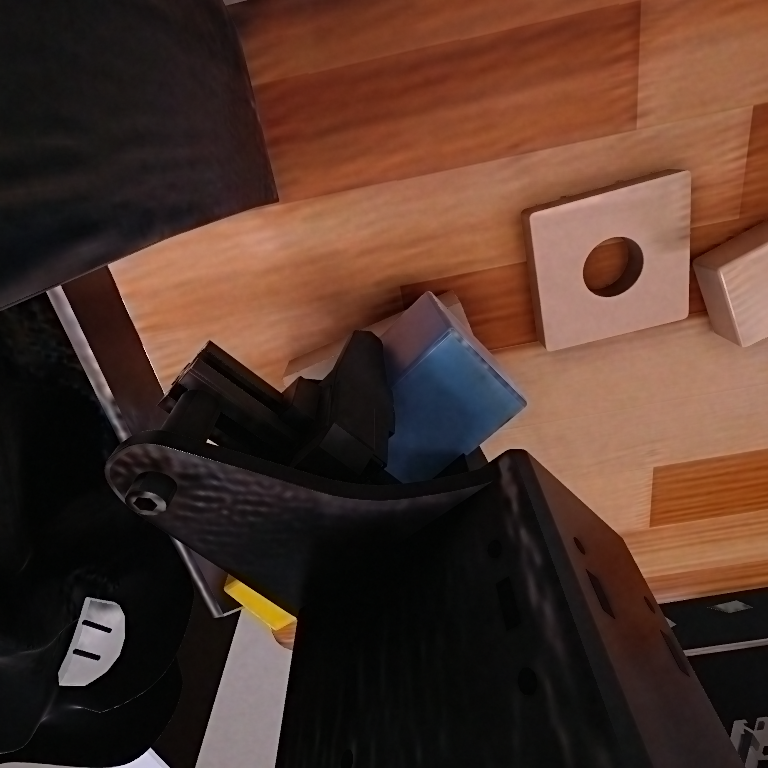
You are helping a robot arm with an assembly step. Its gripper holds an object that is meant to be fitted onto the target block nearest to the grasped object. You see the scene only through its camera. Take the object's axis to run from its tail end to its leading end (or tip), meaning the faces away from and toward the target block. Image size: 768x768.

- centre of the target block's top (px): (387, 380)
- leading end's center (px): (386, 394)
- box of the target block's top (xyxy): [280, 301, 492, 449]
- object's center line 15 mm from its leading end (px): (391, 421)
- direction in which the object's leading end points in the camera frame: [-0.10, -0.45, 0.89]
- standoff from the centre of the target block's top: 10.4 mm
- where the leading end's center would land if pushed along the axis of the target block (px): (385, 379)
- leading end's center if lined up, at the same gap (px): (387, 395)
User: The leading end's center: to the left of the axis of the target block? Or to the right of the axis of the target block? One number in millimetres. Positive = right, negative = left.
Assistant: -0.5
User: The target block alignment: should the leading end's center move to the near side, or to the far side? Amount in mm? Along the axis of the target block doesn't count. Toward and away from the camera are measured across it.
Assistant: far side, 0.4 mm
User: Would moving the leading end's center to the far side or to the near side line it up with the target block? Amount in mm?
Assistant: far side, 0.4 mm
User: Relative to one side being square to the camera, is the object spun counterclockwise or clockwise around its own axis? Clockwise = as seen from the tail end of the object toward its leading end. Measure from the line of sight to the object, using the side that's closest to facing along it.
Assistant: counterclockwise
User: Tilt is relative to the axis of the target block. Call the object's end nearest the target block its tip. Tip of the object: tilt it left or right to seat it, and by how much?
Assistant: Right by 4.5°
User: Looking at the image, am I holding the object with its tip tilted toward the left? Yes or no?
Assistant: Yes
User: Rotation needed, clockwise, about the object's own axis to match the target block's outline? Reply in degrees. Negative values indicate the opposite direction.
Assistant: 21.3
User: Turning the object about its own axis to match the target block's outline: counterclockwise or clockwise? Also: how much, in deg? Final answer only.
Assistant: clockwise, 21.3°
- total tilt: 4.7°
